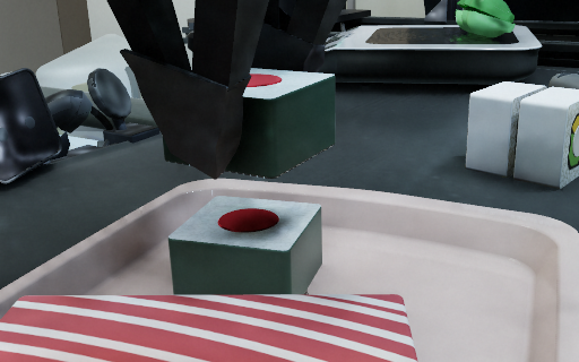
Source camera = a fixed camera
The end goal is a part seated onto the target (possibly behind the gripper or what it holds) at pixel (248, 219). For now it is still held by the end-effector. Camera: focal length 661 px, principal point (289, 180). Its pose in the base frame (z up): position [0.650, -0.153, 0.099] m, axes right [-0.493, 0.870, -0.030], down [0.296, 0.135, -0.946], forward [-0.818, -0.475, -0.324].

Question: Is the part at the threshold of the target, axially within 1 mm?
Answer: No
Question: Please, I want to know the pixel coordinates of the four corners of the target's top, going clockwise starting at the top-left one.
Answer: (164, 237), (216, 193), (323, 202), (288, 250)
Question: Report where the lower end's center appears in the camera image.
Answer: (252, 153)
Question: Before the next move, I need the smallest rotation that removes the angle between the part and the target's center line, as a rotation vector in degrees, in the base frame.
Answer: [0, 0, 0]
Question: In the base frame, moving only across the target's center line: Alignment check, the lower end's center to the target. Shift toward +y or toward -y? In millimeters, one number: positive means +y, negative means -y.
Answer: -3
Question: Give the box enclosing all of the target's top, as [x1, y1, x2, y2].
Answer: [164, 193, 323, 250]
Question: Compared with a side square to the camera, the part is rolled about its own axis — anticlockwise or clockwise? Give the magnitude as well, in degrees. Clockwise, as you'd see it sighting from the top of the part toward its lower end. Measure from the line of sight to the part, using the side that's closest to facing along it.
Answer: 33.7 degrees clockwise
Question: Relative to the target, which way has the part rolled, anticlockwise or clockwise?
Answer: Clockwise
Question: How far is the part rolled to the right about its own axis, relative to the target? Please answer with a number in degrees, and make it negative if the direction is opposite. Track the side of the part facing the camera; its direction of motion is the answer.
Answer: -12.4
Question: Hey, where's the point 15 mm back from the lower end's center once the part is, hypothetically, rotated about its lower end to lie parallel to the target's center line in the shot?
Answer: (249, 102)
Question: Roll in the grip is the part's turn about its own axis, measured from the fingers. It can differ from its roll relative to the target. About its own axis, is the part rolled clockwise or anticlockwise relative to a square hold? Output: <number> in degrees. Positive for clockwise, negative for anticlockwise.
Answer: 7.2
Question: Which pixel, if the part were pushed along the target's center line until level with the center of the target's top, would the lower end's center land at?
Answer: (255, 221)
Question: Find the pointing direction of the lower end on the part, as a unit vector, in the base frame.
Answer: [0.00, -0.01, -1.00]
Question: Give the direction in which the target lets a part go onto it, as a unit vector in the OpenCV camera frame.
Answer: [0.03, 0.95, 0.32]
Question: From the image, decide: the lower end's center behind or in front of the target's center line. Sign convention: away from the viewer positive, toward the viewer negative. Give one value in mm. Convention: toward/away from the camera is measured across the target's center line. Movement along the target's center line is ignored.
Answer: -2
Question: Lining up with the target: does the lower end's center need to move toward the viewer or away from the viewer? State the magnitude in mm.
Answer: 2 mm away
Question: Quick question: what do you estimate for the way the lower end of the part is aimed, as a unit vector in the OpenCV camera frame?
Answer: [0.03, 0.94, 0.33]
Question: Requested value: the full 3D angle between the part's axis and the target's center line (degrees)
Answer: 0.5
